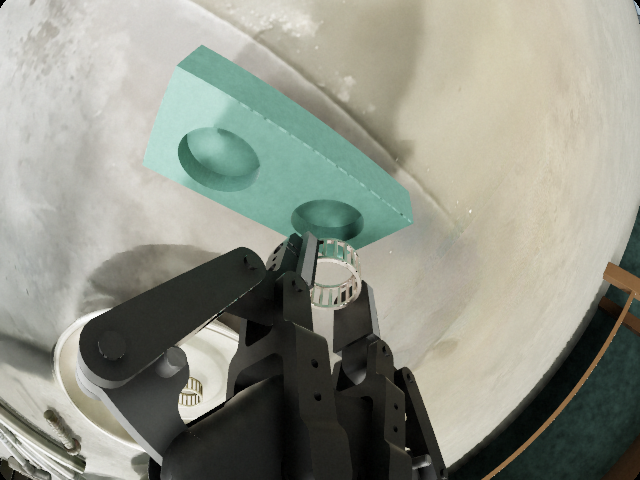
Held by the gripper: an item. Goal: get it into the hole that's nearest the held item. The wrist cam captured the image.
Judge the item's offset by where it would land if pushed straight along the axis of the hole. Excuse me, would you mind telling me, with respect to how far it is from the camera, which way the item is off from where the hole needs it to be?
Too far from the camera
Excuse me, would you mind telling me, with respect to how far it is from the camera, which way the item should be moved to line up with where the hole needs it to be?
Nearer the camera
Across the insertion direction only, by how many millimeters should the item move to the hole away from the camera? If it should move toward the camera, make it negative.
-13.4 mm
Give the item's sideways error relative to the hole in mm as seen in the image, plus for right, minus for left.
+2.3 mm
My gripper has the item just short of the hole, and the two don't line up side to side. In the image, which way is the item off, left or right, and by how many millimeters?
Right, 2.3 mm
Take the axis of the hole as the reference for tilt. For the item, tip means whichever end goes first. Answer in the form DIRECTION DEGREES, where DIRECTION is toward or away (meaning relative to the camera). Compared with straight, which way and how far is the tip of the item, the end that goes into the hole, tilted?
away 27.1
